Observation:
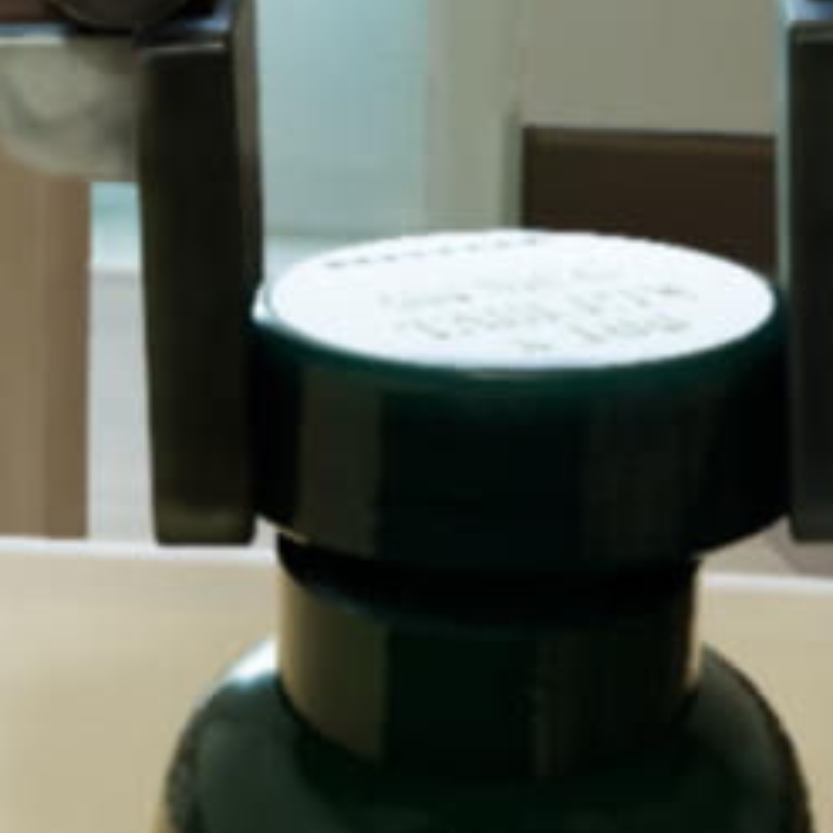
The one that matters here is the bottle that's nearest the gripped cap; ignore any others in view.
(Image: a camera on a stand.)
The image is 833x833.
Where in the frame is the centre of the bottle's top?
[488, 541]
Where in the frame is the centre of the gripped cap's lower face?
[516, 489]
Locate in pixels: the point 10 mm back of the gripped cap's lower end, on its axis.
[518, 354]
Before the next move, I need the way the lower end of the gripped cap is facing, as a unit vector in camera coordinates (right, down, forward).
[0.02, 0.95, 0.33]
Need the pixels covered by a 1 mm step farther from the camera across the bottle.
6.2
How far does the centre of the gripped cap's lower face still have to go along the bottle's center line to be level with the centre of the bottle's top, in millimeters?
3 mm
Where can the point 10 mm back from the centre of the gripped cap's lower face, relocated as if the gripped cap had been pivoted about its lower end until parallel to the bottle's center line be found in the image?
[518, 361]
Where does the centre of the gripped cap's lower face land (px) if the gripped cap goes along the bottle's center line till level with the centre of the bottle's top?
[515, 527]
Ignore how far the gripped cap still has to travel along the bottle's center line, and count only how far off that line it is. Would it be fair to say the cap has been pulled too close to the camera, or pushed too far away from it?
pushed
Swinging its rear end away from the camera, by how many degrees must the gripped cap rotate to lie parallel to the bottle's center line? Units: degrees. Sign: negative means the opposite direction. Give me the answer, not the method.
-7
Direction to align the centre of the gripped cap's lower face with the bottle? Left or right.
left
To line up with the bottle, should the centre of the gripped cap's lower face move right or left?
left
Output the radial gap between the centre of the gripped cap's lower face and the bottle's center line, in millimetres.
3 mm
